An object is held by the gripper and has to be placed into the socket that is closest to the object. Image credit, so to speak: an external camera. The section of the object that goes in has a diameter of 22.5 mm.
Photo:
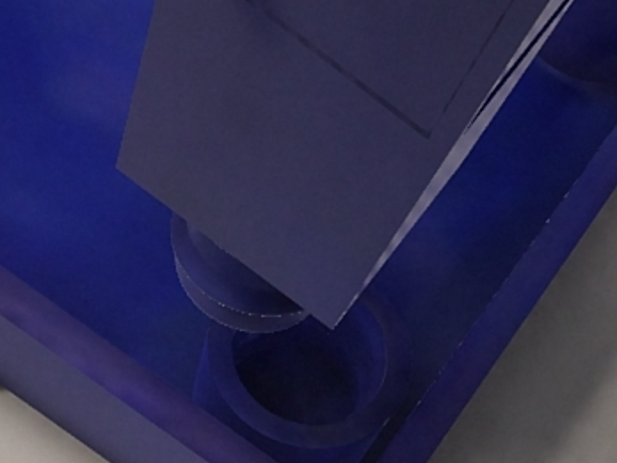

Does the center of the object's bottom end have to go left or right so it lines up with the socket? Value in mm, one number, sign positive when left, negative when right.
-12.4
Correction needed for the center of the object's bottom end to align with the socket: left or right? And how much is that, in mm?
right, 12.4 mm
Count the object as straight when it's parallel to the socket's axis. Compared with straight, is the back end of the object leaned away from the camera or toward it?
Away from the camera
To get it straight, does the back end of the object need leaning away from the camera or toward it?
Toward the camera
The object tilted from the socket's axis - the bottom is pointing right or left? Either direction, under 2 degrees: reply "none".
left
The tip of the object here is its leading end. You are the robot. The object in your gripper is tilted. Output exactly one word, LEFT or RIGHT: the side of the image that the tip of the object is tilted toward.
LEFT
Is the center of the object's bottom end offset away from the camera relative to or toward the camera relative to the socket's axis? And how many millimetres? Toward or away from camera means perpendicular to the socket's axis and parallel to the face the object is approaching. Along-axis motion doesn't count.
toward, 5.2 mm
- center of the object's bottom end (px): (251, 265)
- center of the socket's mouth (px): (311, 350)
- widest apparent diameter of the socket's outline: 159 px
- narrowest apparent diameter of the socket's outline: 142 px
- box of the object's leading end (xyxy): [173, 198, 325, 334]
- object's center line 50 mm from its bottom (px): (359, 37)
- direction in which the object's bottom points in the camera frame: [-0.34, 0.35, 0.87]
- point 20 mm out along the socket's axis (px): (335, 297)
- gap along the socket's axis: 29.3 mm
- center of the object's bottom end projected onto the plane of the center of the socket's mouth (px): (225, 350)
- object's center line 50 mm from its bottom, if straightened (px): (319, 39)
